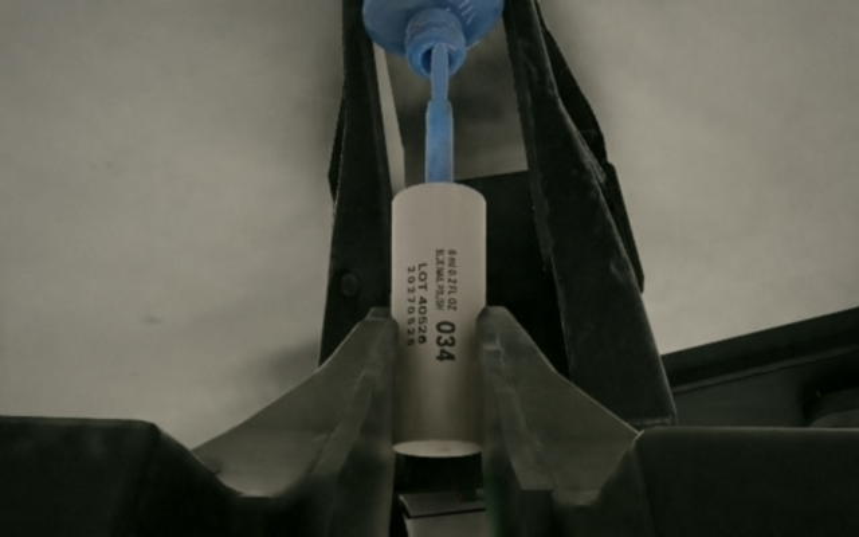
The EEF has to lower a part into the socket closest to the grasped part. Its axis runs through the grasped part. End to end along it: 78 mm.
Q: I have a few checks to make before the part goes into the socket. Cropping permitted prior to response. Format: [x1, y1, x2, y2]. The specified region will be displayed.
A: [340, 0, 560, 220]
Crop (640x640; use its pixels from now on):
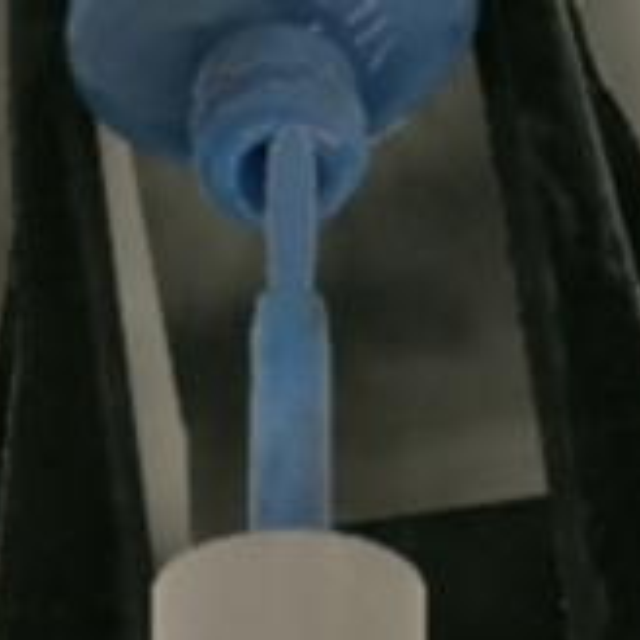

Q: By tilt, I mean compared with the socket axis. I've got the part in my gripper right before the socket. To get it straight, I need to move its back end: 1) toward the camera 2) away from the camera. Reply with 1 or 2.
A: 1

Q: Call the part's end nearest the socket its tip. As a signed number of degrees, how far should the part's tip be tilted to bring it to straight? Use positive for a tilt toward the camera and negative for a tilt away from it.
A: -19°

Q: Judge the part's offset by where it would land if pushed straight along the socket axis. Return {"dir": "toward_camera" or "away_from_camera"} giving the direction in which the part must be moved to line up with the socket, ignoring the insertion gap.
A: {"dir": "away_from_camera"}

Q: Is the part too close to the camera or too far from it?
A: Too close
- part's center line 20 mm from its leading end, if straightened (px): (308, 318)
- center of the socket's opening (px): (281, 176)

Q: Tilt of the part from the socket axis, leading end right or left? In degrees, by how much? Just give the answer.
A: 4 degrees right

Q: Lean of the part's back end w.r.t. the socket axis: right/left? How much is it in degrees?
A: 4 degrees left
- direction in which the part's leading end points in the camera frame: [0.01, -0.93, 0.38]

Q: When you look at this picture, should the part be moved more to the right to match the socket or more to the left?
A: left

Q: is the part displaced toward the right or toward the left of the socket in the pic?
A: toward the right
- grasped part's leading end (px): (291, 130)
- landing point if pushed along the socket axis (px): (284, 54)
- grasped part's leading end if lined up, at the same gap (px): (288, 253)
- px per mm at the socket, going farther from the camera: 11.7
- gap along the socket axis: 9.1 mm
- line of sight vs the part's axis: 53 degrees
